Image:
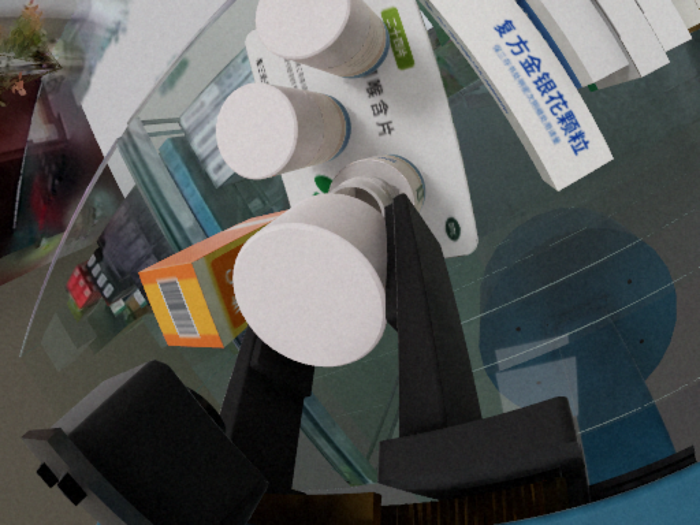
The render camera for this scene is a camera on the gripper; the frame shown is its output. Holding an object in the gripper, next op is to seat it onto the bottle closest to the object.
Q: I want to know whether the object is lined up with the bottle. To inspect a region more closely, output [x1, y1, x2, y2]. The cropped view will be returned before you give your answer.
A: [200, 130, 440, 370]
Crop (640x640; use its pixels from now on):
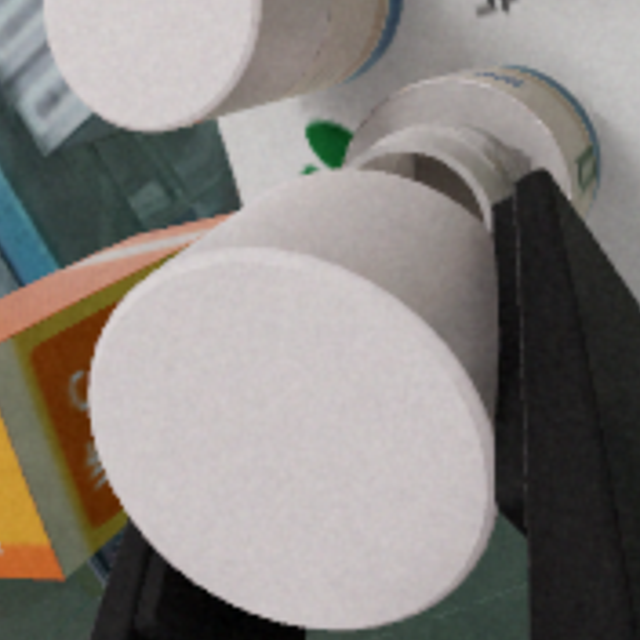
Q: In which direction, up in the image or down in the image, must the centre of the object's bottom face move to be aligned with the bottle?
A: Up
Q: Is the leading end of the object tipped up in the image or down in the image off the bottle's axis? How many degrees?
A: Up, 4 degrees
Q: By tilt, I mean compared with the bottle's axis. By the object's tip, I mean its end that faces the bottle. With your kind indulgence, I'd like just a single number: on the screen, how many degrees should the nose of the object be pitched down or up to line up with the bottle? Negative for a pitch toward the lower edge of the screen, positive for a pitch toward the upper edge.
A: -4°
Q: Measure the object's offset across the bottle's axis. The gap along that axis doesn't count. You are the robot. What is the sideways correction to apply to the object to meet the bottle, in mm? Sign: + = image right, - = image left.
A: -6.2 mm
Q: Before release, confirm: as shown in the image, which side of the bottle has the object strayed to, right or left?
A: Right
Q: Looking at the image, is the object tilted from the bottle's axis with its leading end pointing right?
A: No
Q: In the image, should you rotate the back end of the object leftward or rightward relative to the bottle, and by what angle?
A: Leftward, 3°
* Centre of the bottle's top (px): (407, 231)
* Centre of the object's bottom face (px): (364, 342)
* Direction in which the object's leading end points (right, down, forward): [0.27, -0.42, 0.87]
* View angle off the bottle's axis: 23 degrees
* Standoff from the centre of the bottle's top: 3.36 cm
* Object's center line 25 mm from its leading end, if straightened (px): (266, 435)
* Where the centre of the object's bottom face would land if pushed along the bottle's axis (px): (448, 263)
